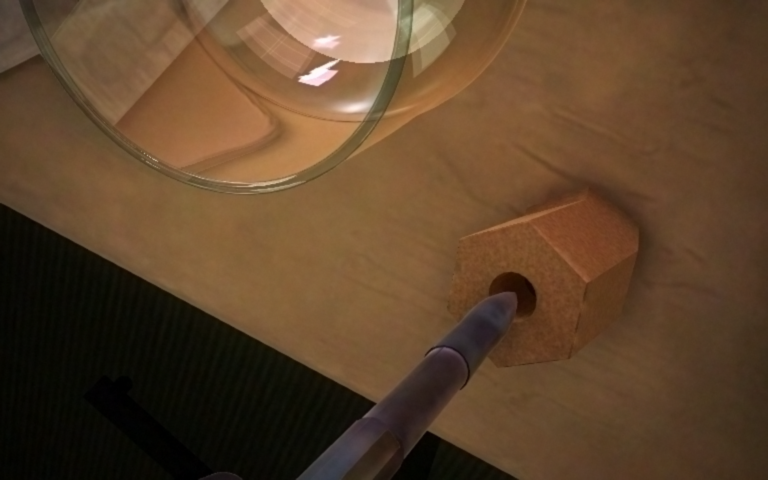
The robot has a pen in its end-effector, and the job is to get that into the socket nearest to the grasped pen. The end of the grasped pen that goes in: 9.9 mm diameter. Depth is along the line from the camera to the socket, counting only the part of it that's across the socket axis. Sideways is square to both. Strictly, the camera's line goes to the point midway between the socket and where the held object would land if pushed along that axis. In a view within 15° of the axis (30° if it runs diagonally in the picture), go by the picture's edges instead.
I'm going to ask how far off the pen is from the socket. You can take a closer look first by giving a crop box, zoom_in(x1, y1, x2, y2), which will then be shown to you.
zoom_in(430, 210, 610, 390)
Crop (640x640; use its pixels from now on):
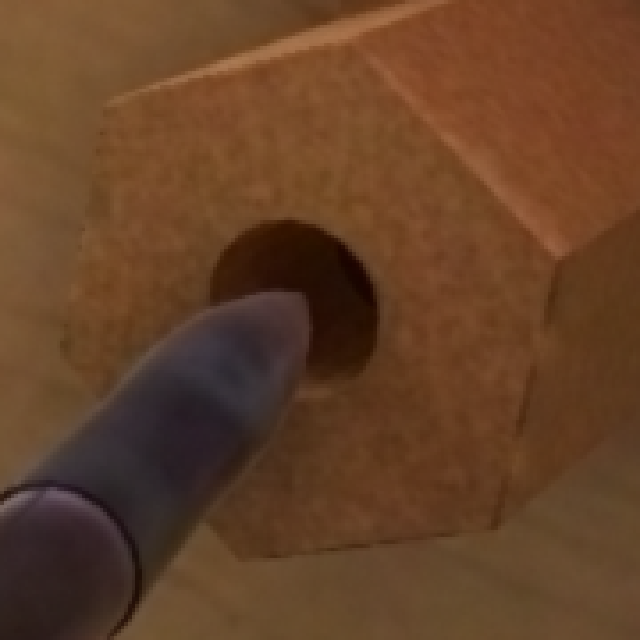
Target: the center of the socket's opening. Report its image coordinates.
[292, 310]
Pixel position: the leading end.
[298, 300]
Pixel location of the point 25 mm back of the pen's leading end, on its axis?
[194, 413]
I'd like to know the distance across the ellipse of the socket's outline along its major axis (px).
185 px
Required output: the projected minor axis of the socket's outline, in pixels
162 px
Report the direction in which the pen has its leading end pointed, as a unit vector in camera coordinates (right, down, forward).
[0.42, -0.22, 0.88]
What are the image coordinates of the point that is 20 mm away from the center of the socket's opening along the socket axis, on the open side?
[163, 381]
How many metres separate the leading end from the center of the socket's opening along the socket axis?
0.0024 m
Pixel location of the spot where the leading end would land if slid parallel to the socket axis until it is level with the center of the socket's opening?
[312, 293]
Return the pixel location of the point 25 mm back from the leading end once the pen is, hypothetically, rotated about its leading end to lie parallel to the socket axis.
[131, 392]
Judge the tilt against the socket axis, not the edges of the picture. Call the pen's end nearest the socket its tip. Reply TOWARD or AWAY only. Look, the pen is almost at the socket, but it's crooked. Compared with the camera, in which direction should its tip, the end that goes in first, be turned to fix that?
TOWARD
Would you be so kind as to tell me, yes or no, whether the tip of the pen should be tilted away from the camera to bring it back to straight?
No
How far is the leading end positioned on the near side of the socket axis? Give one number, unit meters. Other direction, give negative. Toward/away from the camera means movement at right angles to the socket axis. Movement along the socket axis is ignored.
0.0022
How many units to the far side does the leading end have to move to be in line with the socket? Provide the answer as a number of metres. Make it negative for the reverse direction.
0.0022
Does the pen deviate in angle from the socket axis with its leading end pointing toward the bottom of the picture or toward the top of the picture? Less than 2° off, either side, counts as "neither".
Up
